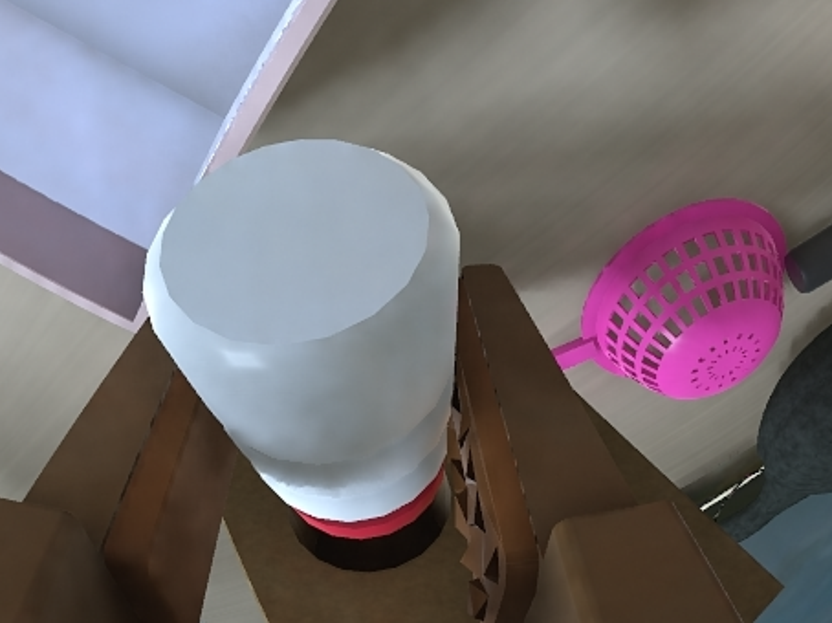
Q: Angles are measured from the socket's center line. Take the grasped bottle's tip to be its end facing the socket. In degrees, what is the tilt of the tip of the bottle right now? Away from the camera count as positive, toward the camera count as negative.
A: +11.6°
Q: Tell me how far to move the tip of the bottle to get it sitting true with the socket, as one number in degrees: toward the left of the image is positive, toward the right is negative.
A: 2.2°
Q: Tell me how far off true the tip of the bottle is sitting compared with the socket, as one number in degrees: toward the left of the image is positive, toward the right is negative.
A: -2.2°
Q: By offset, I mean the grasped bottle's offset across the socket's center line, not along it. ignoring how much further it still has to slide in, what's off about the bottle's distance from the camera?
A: it's too close
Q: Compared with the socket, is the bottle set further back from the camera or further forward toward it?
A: Further forward
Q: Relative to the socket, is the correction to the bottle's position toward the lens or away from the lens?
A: Away from the lens
